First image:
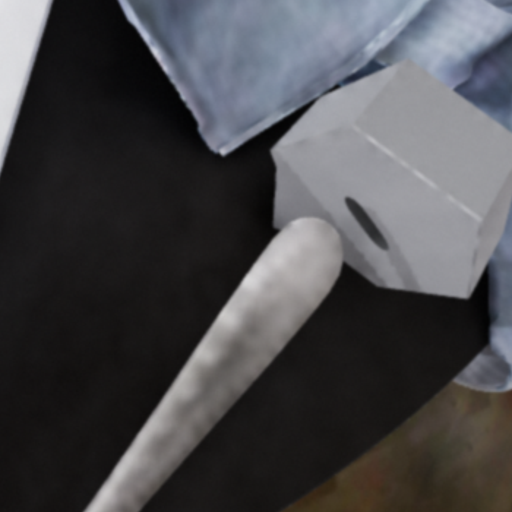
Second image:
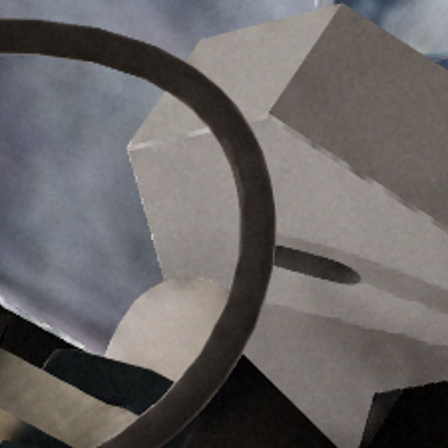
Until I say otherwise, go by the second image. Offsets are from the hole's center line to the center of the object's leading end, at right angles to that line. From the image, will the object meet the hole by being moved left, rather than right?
No

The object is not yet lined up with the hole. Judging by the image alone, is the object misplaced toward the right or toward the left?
Toward the left

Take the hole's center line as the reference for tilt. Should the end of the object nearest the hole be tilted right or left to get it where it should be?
right

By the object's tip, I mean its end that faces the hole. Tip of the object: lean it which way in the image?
Right

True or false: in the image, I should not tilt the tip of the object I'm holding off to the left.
True

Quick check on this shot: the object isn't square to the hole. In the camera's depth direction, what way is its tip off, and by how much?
Toward the camera, 4°

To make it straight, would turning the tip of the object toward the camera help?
No
